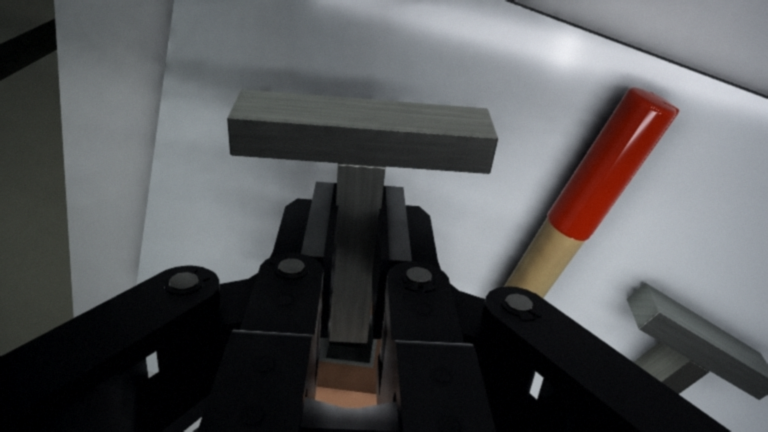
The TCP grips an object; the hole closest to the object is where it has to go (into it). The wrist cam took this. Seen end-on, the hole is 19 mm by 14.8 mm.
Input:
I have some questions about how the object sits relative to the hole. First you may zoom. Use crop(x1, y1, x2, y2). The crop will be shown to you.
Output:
crop(170, 162, 440, 432)
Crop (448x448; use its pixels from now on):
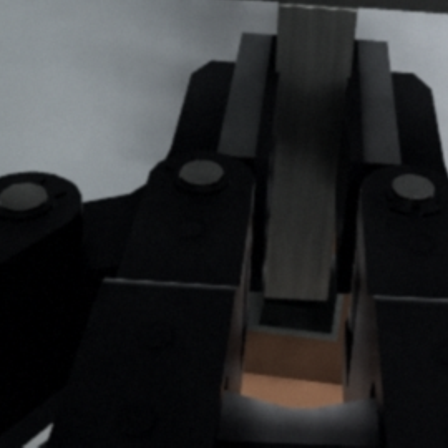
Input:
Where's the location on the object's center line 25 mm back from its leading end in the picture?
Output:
(305, 162)
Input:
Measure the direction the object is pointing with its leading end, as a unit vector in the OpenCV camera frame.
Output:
[-0.09, 0.80, 0.59]
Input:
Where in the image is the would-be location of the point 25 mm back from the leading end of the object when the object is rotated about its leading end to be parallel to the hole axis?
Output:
(304, 155)
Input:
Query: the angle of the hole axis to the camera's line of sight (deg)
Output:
46
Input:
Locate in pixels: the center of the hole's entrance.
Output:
(296, 290)
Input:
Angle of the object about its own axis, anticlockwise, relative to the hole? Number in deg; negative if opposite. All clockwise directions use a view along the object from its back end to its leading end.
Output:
6
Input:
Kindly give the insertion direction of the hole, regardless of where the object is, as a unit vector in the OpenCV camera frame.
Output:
[-0.08, 0.85, 0.53]
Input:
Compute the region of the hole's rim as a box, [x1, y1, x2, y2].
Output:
[247, 251, 342, 333]
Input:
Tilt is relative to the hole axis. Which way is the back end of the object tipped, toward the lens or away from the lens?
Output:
Toward the lens
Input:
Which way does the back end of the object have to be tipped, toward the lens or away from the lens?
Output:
Away from the lens
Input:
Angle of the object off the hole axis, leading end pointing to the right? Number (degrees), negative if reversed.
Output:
-1
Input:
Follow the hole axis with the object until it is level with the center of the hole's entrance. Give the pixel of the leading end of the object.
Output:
(296, 291)
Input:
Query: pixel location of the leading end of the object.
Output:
(297, 268)
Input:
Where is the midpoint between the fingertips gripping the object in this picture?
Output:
(311, 96)
